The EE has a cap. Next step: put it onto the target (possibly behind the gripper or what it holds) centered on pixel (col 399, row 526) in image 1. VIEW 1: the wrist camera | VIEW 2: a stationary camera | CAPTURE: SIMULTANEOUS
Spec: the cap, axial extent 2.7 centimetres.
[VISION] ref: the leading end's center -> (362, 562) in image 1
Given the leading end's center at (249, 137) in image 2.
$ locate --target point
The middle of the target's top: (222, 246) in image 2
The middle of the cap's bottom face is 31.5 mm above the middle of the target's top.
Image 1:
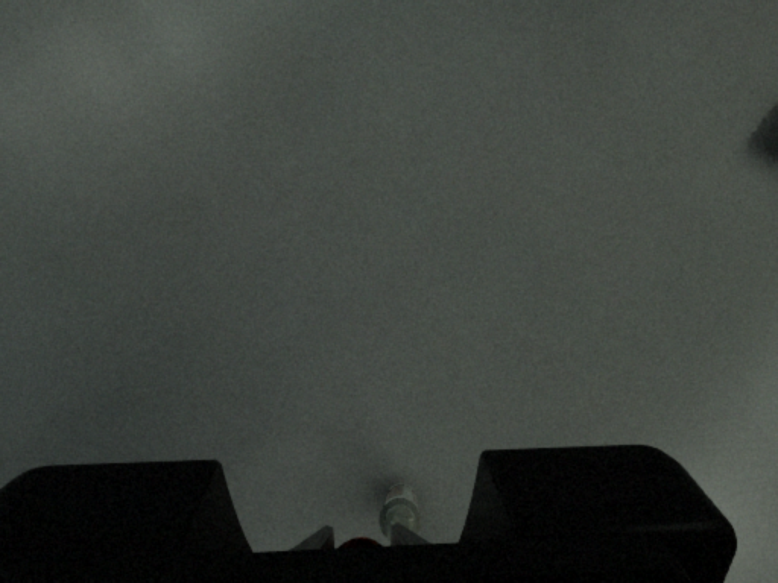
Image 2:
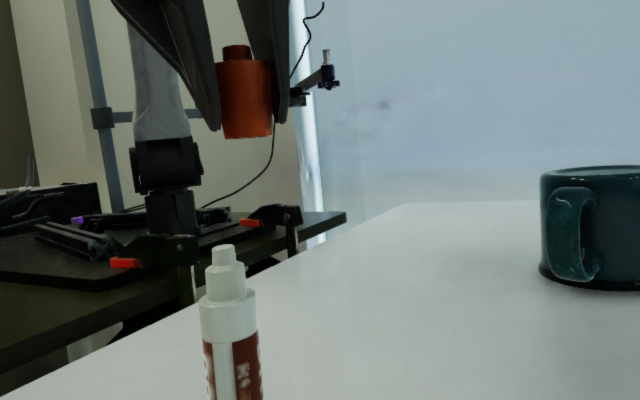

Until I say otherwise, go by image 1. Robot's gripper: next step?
Move the cap 12 mm right and 6 mm up in the image. Then push it straight on.
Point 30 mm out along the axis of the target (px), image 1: (402, 539)
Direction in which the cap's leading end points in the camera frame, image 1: [0.01, 0.32, 0.95]
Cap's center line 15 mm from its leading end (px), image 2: (244, 88)
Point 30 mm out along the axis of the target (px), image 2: (210, 145)
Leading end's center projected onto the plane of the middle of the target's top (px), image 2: (260, 237)
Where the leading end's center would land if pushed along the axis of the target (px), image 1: (366, 544)
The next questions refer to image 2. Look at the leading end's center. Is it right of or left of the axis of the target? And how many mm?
12 mm right
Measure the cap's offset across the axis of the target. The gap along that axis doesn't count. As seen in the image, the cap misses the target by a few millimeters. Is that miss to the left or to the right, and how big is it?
To the right, 12 mm
